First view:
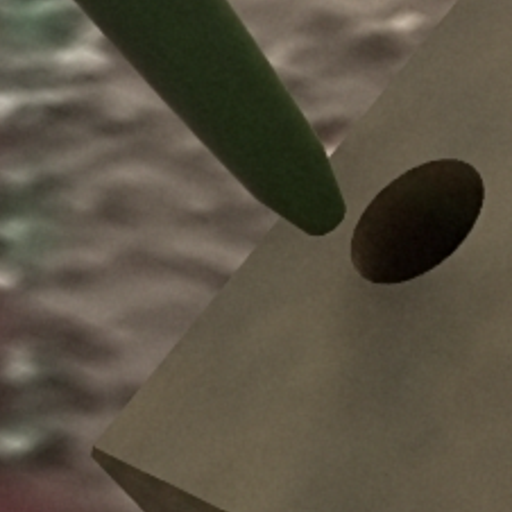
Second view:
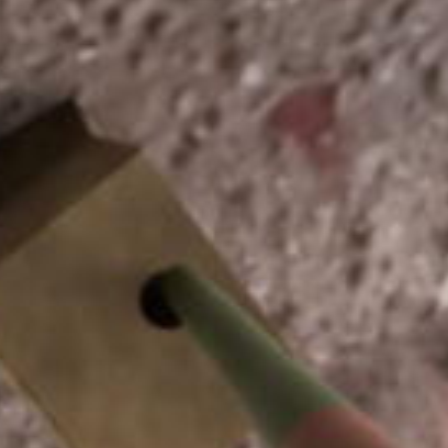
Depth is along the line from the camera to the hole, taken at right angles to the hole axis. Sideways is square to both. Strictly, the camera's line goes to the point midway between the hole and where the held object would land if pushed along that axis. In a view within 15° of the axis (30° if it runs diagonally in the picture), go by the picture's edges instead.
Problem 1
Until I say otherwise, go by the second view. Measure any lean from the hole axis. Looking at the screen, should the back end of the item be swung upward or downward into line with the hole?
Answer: upward
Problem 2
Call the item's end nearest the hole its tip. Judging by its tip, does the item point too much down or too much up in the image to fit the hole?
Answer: up
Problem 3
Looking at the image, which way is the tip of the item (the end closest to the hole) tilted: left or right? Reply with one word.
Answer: right
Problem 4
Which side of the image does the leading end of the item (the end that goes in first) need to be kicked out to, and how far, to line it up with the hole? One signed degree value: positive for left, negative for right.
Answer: 4.3°
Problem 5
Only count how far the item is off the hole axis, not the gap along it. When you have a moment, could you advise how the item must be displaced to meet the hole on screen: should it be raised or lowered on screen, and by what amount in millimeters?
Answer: Lowered, 4.4 mm
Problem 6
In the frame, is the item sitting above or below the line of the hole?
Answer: Above
